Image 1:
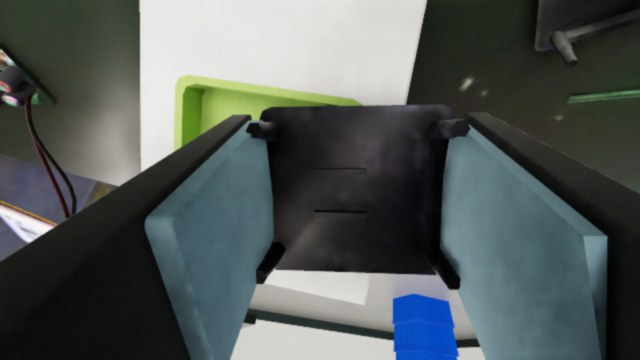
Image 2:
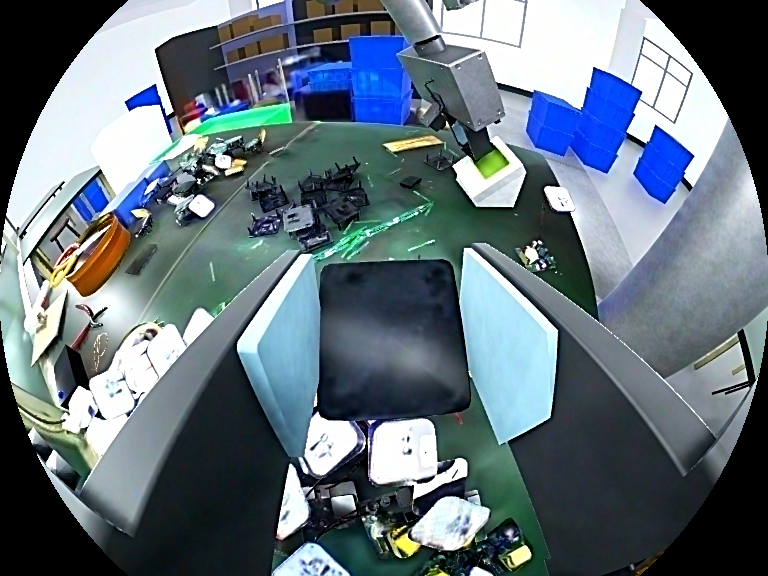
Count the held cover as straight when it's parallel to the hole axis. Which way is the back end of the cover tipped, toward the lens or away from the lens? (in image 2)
Away from the lens
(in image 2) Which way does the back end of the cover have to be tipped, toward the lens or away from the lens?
Toward the lens
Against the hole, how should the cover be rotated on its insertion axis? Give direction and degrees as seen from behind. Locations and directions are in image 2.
Clockwise 9°
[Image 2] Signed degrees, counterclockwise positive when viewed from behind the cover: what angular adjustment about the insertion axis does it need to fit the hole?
-9
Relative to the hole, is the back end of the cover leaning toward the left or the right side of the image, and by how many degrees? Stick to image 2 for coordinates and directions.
Toward the left side, 6 degrees
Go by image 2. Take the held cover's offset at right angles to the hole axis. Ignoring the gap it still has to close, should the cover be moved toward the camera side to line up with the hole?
Yes
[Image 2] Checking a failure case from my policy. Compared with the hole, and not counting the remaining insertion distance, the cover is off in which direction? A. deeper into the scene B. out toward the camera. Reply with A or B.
A
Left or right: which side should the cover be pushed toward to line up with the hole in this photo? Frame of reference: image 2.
right
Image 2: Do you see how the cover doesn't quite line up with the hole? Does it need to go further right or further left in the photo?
It needs to go further right.
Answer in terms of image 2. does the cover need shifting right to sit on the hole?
yes
